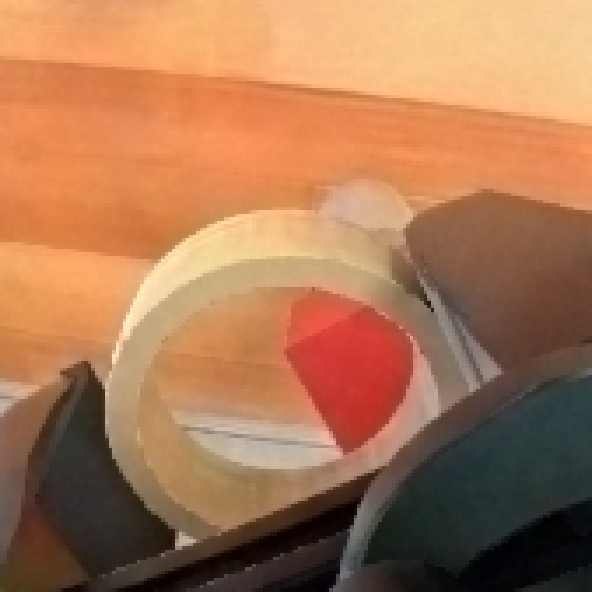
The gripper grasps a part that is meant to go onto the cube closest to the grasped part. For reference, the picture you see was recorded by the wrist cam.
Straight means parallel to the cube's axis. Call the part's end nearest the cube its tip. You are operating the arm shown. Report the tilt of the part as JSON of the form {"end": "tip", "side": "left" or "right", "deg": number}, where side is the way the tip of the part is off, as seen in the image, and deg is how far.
{"end": "tip", "side": "left", "deg": 4}
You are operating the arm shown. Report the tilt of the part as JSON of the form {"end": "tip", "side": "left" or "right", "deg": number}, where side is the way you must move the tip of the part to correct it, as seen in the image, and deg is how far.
{"end": "tip", "side": "right", "deg": 4}
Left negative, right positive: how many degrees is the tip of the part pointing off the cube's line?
-4°
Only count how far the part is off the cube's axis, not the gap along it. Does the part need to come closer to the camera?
No.
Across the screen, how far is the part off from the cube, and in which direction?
16.4 mm to the left
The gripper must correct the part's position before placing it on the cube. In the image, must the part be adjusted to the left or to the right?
To the right
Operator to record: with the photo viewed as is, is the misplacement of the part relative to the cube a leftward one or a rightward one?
Leftward
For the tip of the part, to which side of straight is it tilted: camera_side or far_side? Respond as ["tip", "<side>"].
["tip", "camera_side"]
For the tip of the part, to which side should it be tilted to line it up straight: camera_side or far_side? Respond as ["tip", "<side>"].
["tip", "far_side"]
